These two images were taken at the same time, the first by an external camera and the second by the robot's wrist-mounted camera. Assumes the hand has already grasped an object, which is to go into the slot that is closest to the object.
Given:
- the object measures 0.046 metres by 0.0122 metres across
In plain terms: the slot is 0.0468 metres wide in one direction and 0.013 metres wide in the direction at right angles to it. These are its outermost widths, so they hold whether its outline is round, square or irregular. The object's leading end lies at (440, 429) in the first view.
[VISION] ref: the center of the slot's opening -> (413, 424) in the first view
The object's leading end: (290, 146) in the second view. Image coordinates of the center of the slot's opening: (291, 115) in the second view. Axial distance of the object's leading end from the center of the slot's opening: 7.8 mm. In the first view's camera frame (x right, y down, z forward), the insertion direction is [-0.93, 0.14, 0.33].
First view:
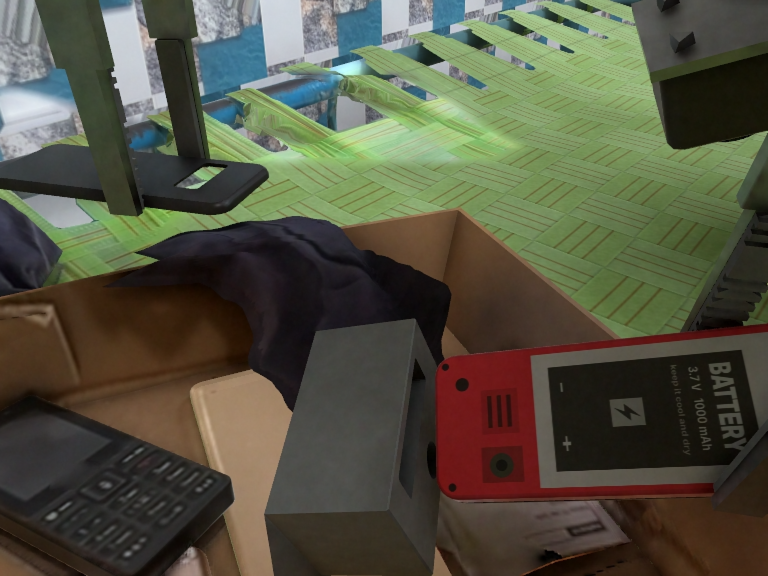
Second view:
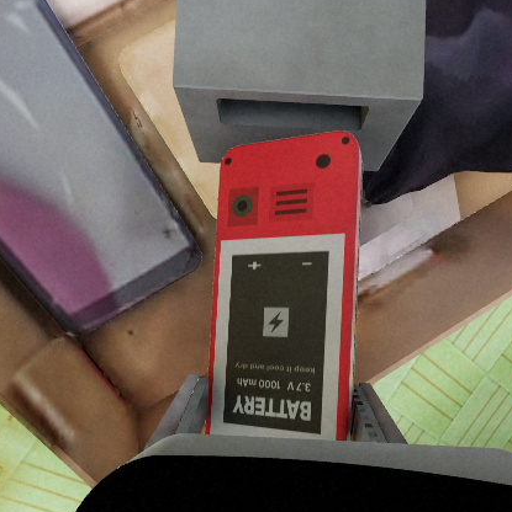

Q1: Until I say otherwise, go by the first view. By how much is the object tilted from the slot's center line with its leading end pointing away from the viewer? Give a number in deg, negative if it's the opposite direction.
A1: +1
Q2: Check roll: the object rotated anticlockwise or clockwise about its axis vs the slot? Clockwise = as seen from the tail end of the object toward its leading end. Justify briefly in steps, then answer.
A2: Across its leading end, its midline runs from (439, 370) to (441, 493)
Matched to the slot, that would run from (445, 379) to (434, 485)
So it's rolled about 21° anticlockwise
Final answer: anticlockwise
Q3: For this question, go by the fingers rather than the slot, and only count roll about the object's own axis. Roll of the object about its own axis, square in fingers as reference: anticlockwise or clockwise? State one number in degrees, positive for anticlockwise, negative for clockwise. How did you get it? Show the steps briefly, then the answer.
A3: Across its leading end, its midline runs from (439, 370) to (441, 493)
Square in the fingers, that would run from (445, 379) to (434, 485)
So it's rolled about 20° anticlockwise
Final answer: +20
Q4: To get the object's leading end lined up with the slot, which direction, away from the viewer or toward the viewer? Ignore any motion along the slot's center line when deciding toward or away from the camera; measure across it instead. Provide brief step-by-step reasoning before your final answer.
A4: The first view: leading end at (440, 429), slot at (413, 424)
The second view: leading end at (290, 146), slot at (291, 115)
Let g be the gap along the axis, d the offset away from the first view's camera, and s the offset downward in the first view
s ≈ 2.1 mm
In the first view it looks 8.6 mm out along the axis: 0.95 g + 0.31 d = 8.6
In the second view it looks 0.1 mm across the axis (right is positive): 0.53 d - 0.85 s = 0.1
Solving: g = 7.9 mm, d = 3.6 mm
Final answer: toward
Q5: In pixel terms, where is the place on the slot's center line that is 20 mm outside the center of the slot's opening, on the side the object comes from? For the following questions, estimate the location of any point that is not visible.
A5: (473, 420)
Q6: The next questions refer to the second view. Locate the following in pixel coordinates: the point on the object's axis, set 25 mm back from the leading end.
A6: (287, 221)
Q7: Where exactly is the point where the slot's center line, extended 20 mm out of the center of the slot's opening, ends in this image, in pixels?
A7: (289, 177)
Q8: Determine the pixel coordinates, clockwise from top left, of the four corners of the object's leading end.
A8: (227, 145), (350, 126), (355, 148), (242, 163)
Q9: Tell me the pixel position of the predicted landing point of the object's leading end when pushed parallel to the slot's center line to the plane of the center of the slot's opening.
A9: (291, 123)
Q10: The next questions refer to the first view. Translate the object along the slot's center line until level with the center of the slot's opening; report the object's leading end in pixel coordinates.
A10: (417, 430)
